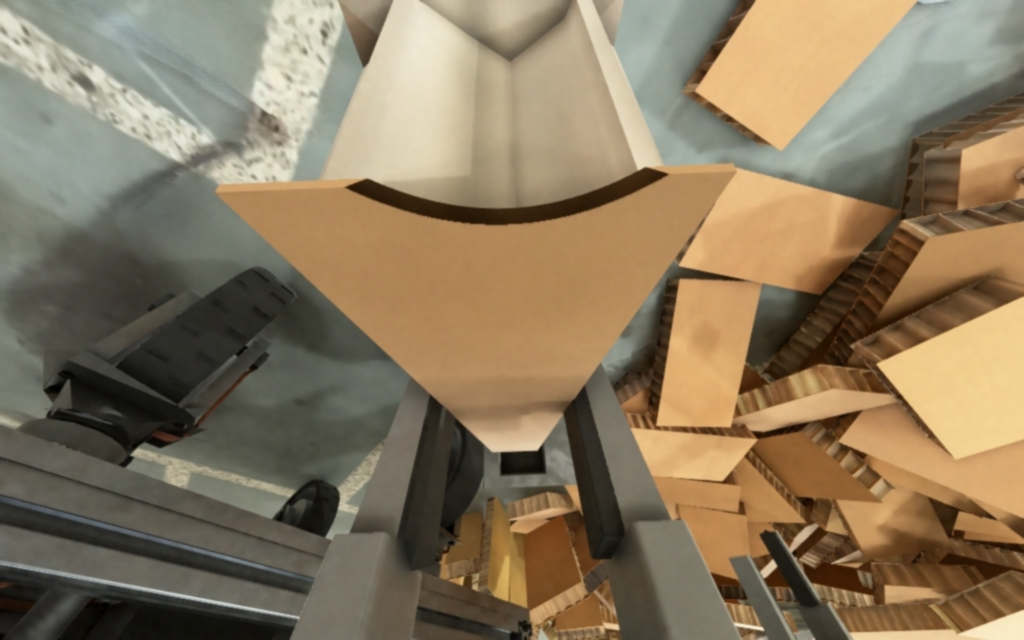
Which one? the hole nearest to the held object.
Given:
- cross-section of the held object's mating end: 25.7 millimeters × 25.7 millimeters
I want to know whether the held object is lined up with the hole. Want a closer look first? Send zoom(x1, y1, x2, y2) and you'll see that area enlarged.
zoom(430, 340, 590, 500)
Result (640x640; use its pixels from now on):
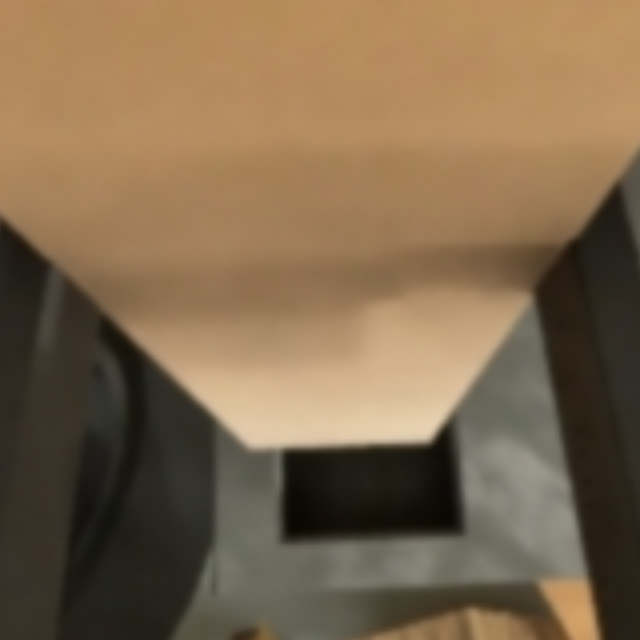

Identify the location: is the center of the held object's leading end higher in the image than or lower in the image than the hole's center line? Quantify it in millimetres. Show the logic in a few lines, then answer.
Leading end at (336, 350), hole at (367, 438)
Gap along the axis ≈ 1.4 mm
Pushed straight in, it lands at (336, 351)
Its miss has a component of 86.5 px up in the image
Scale that way ≈ 7.31 px/mm
Offset = 86.5 / 7.31 = 11.8 mm
So: Higher, 11.8 mm

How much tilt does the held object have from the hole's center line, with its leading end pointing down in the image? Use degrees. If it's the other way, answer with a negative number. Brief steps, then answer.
Leading end at (336, 350)
50 mm back along its center line: (330, 285)
If it were straight, that would be at (335, 323)
The difference has a component of 37.9 px up in the image
At about 9.49 px/mm, that's 37.9 / 9.49 = 4.0 mm
Its rear end leans asin(4.0 / 50) = 5° that way, so its leading end points down in the image
So: 5

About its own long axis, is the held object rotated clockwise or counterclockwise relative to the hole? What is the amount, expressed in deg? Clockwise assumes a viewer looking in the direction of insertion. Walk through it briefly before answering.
Across its leading end, its midline runs from (250, 354) to (423, 347)
Matched to the hole, that would run from (250, 354) to (423, 347)
So it's rolled about 0°
So: 0 deg

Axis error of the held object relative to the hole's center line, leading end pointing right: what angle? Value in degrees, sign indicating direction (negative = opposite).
1
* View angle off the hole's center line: 1 deg
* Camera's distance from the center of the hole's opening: 18.9 cm
